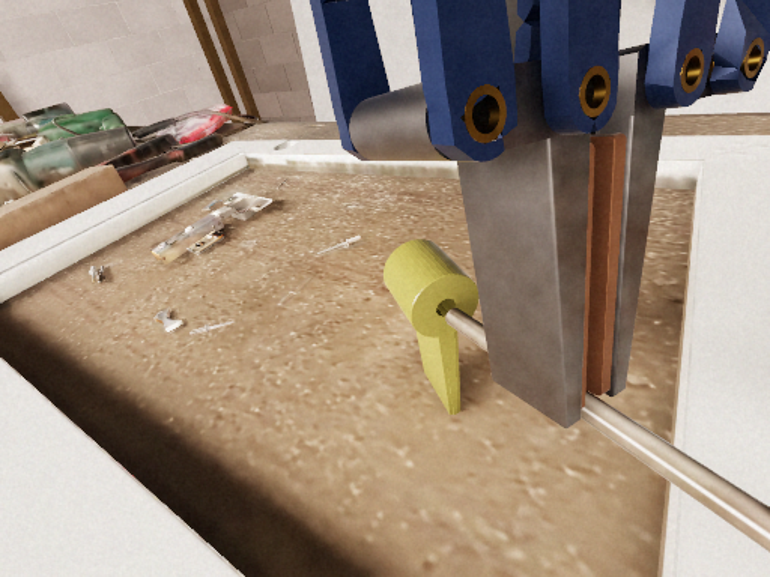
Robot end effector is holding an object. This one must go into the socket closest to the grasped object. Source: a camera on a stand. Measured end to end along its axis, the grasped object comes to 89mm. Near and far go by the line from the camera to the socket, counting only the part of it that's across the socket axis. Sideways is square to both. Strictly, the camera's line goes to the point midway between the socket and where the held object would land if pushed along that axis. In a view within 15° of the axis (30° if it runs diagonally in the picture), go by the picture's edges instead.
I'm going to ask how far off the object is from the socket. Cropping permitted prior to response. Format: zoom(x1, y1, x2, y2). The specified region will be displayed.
zoom(370, 240, 530, 400)
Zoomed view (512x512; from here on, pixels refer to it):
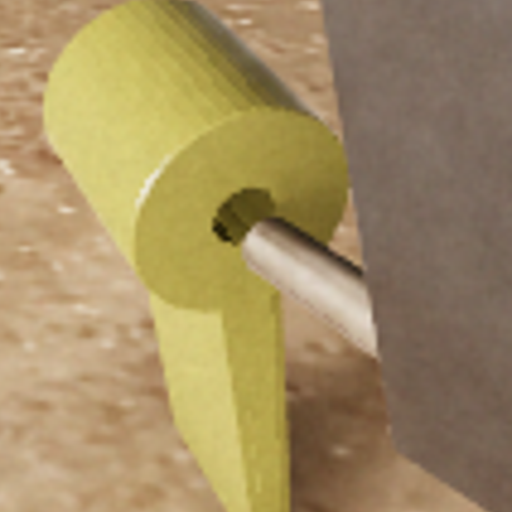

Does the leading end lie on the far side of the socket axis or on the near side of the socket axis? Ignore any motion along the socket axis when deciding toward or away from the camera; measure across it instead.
Near side

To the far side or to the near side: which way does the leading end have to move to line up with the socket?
Far side
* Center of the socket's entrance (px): (244, 216)
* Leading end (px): (263, 241)
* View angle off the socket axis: 45°
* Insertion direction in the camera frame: [-0.33, -0.51, 0.79]
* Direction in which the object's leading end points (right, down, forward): [-0.49, -0.37, 0.79]

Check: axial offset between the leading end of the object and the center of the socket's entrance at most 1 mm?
No
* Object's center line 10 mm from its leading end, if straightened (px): (314, 304)
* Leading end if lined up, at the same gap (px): (285, 267)
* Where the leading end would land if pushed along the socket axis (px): (222, 190)
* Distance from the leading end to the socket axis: 0.0048 m
